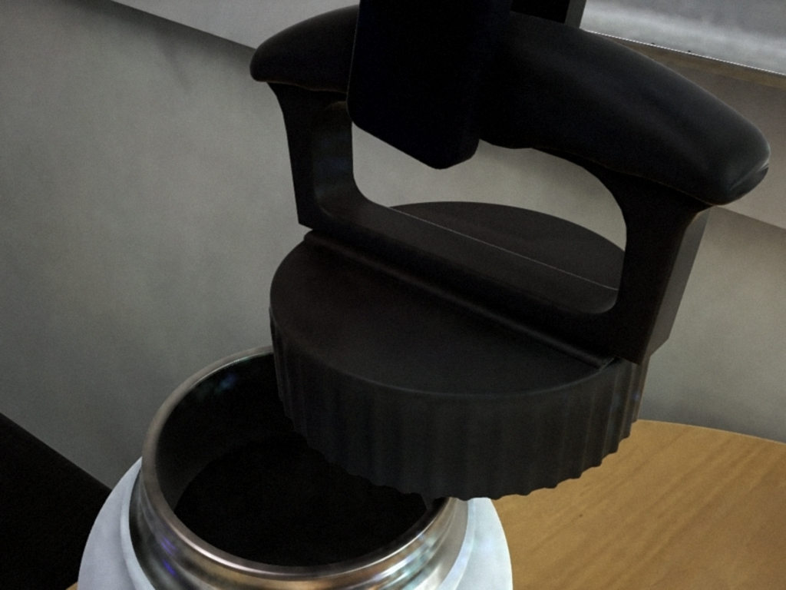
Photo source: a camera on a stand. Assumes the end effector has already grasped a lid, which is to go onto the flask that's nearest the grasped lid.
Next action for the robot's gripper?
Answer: Swing the lid's rear end 6 deg right and 5 deg toward the camera, pivoting on its lower end. Shift the lid 27.6 mm left and 13.3 mm toward the camera. Then push it straight on.
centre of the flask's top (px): [302, 440]
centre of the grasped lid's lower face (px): [457, 371]
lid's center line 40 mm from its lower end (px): [465, 176]
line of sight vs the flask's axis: 43 deg
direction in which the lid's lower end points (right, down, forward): [0.01, 0.86, 0.52]
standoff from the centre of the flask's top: 9.0 mm
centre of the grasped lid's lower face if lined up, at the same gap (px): [303, 405]
